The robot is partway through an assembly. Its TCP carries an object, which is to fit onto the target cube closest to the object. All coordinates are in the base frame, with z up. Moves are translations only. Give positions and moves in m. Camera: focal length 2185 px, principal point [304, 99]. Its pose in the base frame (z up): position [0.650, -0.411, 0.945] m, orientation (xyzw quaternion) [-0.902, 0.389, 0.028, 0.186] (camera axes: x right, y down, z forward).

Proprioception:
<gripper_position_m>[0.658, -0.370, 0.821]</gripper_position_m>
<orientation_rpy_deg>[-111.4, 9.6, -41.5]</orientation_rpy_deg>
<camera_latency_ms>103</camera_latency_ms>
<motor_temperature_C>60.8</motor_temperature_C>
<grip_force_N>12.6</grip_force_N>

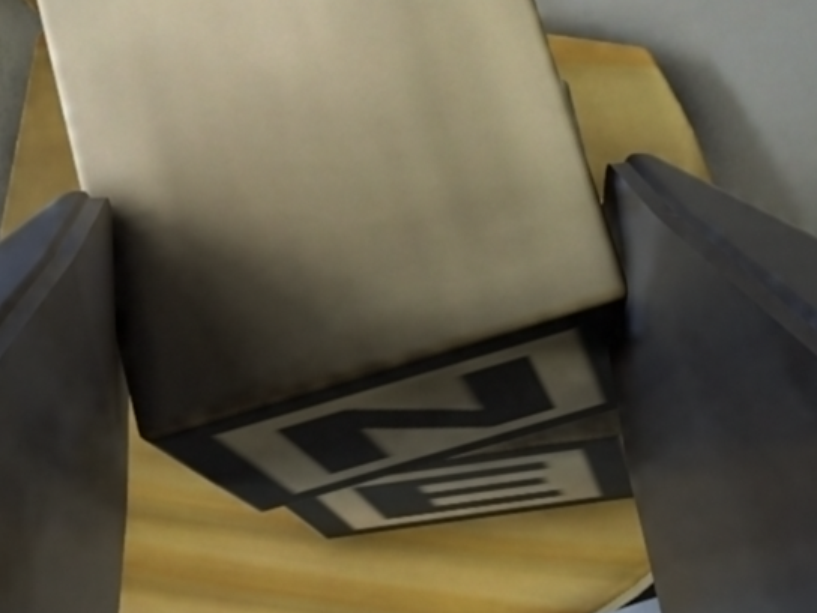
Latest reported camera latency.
103 ms

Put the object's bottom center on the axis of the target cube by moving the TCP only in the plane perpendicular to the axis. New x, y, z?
[0.659, -0.367, 0.821]
